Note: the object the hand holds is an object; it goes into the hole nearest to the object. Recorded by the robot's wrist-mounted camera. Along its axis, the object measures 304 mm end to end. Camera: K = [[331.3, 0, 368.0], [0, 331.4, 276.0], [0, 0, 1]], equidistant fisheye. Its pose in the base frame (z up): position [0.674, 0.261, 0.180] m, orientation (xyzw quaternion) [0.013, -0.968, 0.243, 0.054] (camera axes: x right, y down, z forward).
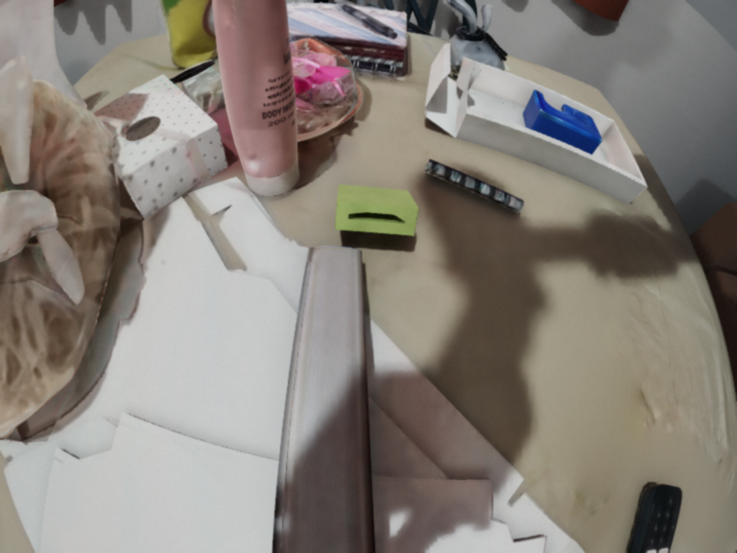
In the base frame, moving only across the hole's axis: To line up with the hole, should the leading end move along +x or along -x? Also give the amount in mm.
22.7 mm -x
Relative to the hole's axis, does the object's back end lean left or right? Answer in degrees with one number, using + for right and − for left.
-2
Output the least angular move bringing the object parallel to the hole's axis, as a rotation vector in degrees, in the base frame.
[9, 0, 0]
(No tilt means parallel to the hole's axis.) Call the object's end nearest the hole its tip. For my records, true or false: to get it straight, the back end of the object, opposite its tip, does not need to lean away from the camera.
True
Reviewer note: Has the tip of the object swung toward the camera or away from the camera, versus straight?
The tip has swung 9° toward the camera.
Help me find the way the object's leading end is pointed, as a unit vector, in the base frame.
[0.00, -0.93, -0.38]
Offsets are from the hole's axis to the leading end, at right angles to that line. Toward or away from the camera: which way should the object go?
Toward the camera
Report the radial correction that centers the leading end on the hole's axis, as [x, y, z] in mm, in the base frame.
[-22.7, -10.2, 16.8]
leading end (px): [335, 248]
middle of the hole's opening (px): [377, 217]
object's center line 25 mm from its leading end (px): [333, 276]
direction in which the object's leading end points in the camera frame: [-0.04, -0.64, 0.77]
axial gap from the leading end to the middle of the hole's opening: 3.6 mm
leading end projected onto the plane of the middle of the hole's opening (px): [335, 245]
